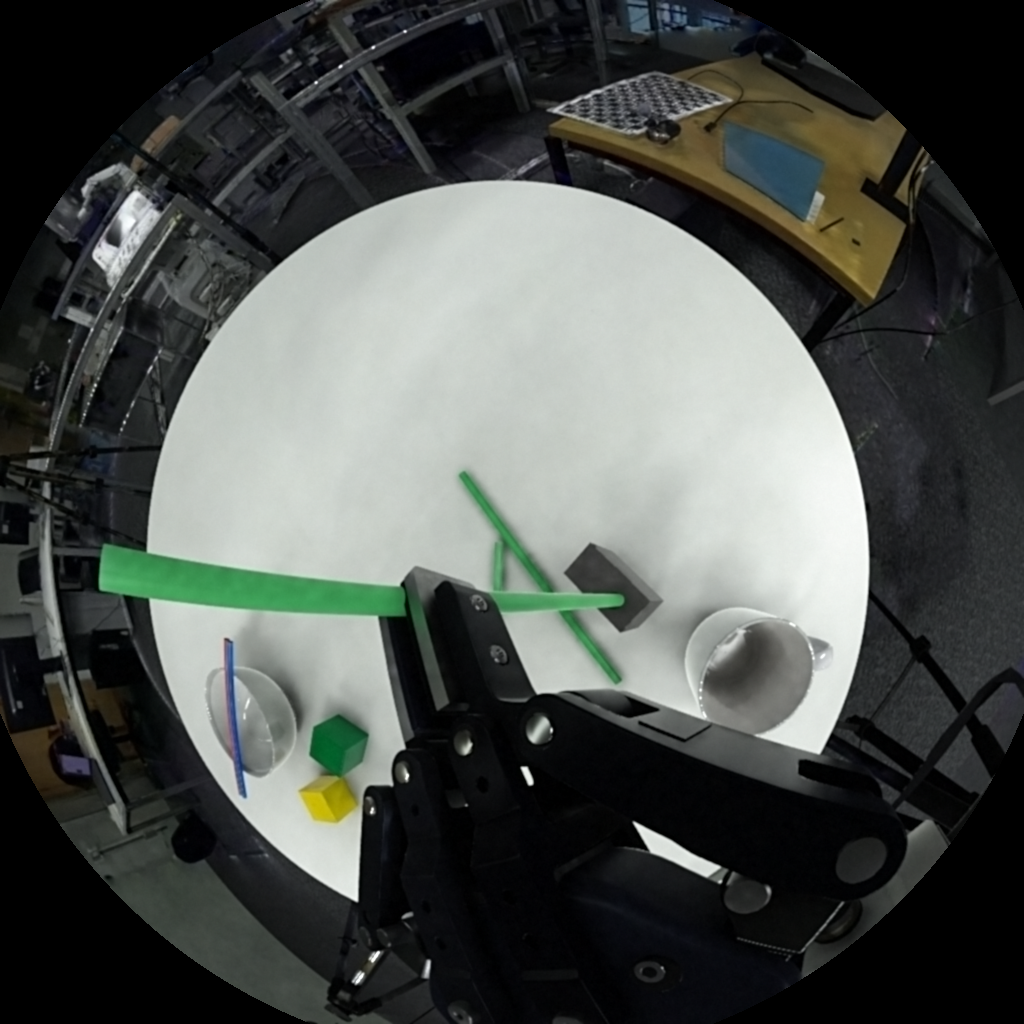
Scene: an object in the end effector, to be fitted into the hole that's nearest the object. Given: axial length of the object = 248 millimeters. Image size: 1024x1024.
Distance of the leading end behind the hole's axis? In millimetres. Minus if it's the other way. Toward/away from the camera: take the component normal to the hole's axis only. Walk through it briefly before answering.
Leading end at [618, 600], hole at [614, 600]
Gap along the axis ≈ 3.9 mm
Pushed straight in, it lands at [620, 600]
Its miss has a component of 5.8 px toward the viewer
Scale that way ≈ 1.43 px/mm
Offset = 5.8 / 1.43 = 4.1 mm
Answer: -4.1
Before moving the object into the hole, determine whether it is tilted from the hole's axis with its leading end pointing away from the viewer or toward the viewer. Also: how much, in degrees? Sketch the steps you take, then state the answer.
If it were straight, the object would be seen about 16° from end-on
It's seen about 17° from end-on
Its tail end leans 17 - 16 = 1° away from the viewer, so its leading end points toward the viewer
Answer: Toward, 1 deg
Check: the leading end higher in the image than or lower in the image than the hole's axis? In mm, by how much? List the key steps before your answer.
Leading end at [618, 600], hole at [614, 600]
Gap along the axis ≈ 3.9 mm
Pushed straight in, it lands at [620, 600]
Its miss has a component of 0.7 px toward the top of the picture
Scale that way ≈ 1.49 px/mm
Offset = 0.7 / 1.49 = 0.5 mm
Answer: Higher, 0.5 mm
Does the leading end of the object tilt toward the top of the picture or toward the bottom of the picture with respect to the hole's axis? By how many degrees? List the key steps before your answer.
Leading end at [618, 600]
50 mm back along its center line: [590, 601]
If it were straight, that would be at [592, 600]
The difference has a component of 1.4 px toward the bottom of the picture
At about 1.86 px/mm, that's 1.4 / 1.86 = 0.8 mm
Its tail end leans asin(0.8 / 50) = 1° that way, so its leading end points toward the top of the picture
Answer: Up, 1 deg
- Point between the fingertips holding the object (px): [425, 598]
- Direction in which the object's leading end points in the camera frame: [0.55, 0.20, 0.81]
